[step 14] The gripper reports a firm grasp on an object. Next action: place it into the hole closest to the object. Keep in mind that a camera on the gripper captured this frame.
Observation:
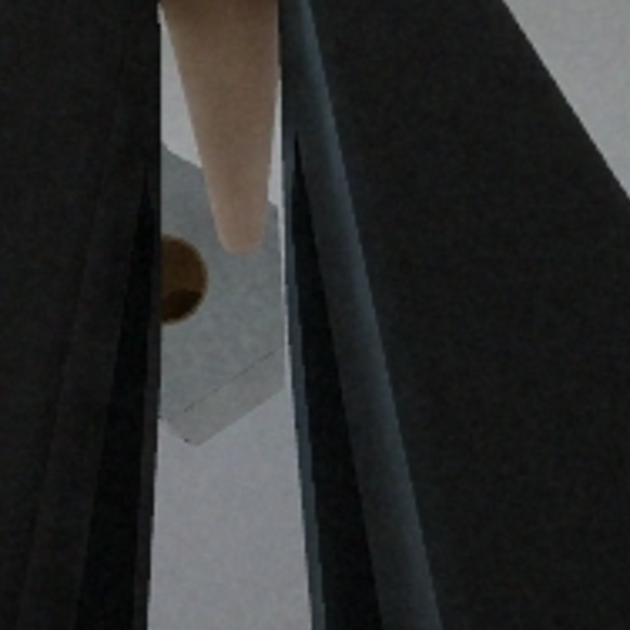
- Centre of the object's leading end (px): (241, 232)
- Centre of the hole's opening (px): (163, 280)
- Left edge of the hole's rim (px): (123, 280)
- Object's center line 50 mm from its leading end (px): (232, 109)
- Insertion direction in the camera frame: [0.02, 0.35, 0.94]
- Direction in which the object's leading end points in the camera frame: [0.02, 0.35, 0.94]
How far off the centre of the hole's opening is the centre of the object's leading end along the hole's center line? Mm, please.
Can't tell exactly from nearly end-on: roughly 7 to 25 mm. A side view would settle it.
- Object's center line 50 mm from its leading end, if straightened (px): (226, 112)
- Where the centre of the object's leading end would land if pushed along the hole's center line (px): (243, 250)
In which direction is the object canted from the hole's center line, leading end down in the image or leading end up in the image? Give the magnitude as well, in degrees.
0°
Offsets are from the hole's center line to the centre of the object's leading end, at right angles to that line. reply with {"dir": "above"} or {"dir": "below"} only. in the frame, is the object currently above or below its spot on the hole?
{"dir": "above"}
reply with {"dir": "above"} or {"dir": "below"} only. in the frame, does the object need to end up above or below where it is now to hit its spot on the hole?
{"dir": "below"}
